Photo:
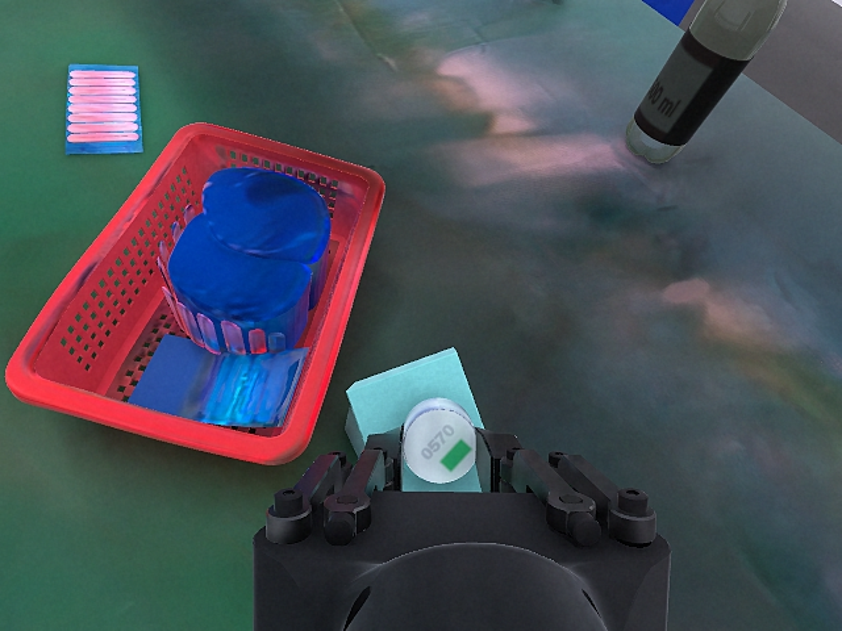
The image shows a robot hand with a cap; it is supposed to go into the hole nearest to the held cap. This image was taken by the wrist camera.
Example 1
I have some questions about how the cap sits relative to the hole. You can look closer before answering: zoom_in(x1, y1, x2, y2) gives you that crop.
zoom_in(330, 360, 540, 570)
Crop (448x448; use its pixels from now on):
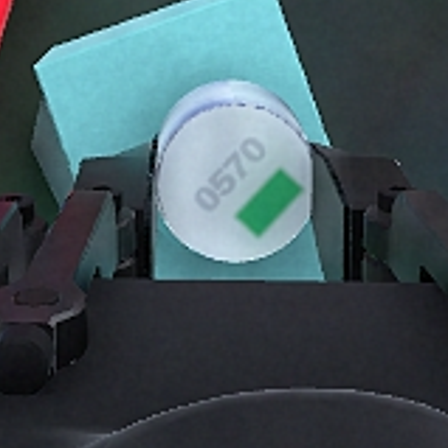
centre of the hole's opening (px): (218, 180)
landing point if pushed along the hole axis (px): (229, 142)

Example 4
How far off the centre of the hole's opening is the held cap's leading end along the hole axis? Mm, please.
Unclear when looking along the axis: probably 0 to 25 mm. A look from the side would help.
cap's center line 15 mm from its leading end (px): (233, 173)
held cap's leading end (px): (230, 154)
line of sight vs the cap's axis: 14°
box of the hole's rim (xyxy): [141, 103, 296, 256]

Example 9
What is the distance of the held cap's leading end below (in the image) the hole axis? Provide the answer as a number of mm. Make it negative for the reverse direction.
-8.5
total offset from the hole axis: 8.8 mm
